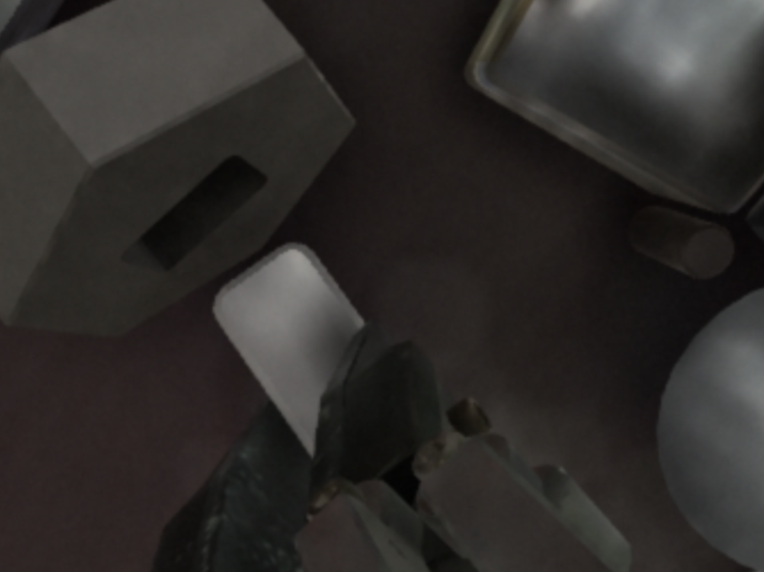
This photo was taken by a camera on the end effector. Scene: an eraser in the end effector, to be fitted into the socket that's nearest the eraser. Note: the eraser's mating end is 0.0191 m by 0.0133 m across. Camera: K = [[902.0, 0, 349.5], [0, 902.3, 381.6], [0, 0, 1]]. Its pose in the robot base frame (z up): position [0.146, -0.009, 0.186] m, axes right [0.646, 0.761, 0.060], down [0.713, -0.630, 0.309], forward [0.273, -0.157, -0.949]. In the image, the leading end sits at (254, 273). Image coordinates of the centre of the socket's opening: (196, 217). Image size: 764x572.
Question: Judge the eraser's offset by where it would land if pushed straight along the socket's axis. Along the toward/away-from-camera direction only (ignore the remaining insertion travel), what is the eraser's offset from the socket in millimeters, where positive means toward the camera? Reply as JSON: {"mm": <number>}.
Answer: {"mm": -14.2}

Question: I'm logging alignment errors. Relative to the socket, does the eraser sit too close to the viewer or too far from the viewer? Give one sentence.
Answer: It sits too far from the viewer.

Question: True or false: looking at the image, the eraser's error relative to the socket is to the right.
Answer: True

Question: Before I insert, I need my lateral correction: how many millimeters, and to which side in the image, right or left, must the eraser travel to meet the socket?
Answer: 1.8 mm, left

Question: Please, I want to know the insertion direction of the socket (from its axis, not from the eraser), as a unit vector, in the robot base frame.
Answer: [-0.91, 0.00, -0.41]

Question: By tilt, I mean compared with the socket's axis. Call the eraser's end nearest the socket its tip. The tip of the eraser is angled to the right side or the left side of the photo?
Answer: It is angled to the right side.

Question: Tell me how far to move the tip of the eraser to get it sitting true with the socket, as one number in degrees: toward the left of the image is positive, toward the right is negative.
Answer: 2.6°

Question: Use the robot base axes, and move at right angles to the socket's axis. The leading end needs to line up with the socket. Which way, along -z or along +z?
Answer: +z

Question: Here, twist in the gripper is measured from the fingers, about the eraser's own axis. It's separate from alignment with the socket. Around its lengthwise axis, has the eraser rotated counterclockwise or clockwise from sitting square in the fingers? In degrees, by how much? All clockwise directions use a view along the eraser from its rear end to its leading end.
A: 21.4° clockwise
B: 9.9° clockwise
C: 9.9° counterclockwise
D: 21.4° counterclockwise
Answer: A

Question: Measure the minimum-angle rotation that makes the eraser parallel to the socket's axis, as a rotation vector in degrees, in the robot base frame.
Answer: [-1, -3, 3]

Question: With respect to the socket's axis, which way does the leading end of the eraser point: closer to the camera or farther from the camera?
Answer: Closer

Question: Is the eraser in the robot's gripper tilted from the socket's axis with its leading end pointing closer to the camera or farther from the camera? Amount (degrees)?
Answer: Closer, 3.4°

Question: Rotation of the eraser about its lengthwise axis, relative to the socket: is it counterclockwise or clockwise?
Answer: Clockwise

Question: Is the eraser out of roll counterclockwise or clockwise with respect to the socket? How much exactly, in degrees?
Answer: Clockwise, 14.0°

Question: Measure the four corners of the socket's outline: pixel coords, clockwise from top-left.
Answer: (115, 259), (233, 151), (271, 179), (165, 274)

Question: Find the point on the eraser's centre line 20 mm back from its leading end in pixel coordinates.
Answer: (324, 370)

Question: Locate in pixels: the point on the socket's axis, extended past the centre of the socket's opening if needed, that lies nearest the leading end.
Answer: (228, 258)

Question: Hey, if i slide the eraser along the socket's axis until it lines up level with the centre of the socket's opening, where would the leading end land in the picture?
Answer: (225, 236)
